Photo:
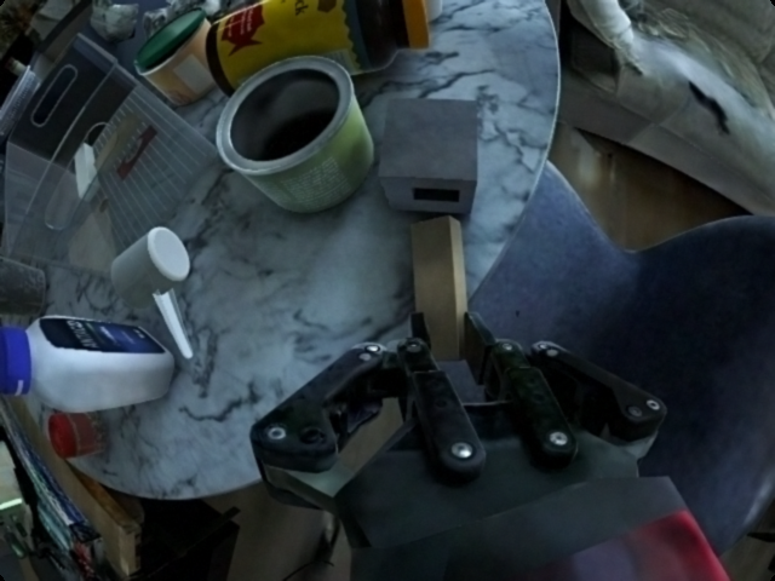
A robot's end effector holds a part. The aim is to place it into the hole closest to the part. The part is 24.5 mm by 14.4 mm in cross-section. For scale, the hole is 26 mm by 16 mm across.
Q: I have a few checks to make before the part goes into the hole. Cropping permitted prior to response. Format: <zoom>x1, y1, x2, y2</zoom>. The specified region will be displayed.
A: <zoom>290, 110, 560, 380</zoom>
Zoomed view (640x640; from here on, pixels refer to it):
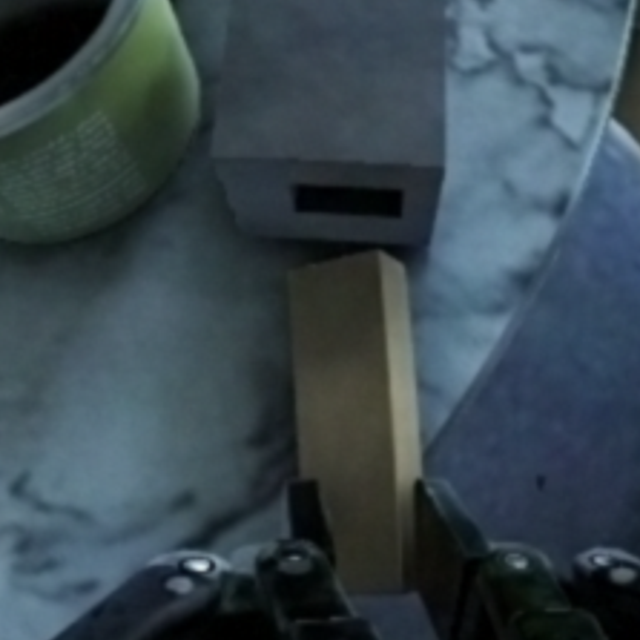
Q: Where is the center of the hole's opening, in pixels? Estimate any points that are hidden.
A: [347, 201]
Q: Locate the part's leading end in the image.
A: [346, 266]
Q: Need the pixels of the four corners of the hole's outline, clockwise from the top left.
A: [288, 184], [404, 190], [401, 218], [294, 212]
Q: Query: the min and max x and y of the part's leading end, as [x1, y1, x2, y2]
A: [286, 247, 405, 284]
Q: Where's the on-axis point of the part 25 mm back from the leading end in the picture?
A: [353, 370]
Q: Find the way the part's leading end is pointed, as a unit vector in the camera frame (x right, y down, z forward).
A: [-0.04, -0.99, 0.13]
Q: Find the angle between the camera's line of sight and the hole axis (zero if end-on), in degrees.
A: 66
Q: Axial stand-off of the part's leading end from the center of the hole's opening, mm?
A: 14 mm
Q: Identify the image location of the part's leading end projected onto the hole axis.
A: [343, 255]
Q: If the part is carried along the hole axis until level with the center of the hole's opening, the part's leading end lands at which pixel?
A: [349, 214]
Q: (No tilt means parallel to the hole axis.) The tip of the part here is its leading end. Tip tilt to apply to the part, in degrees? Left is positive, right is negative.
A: -8°
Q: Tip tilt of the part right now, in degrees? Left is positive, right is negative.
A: +8°
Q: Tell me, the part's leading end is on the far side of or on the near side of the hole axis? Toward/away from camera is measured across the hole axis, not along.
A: far side
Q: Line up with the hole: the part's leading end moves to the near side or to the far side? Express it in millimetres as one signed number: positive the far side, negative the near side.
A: -8
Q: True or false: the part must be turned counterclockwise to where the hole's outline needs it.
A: False
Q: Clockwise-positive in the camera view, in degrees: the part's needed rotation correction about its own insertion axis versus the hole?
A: 27°
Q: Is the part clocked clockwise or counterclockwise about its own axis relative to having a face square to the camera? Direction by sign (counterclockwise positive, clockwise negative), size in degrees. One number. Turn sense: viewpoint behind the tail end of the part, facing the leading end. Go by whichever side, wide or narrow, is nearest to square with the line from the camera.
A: 27
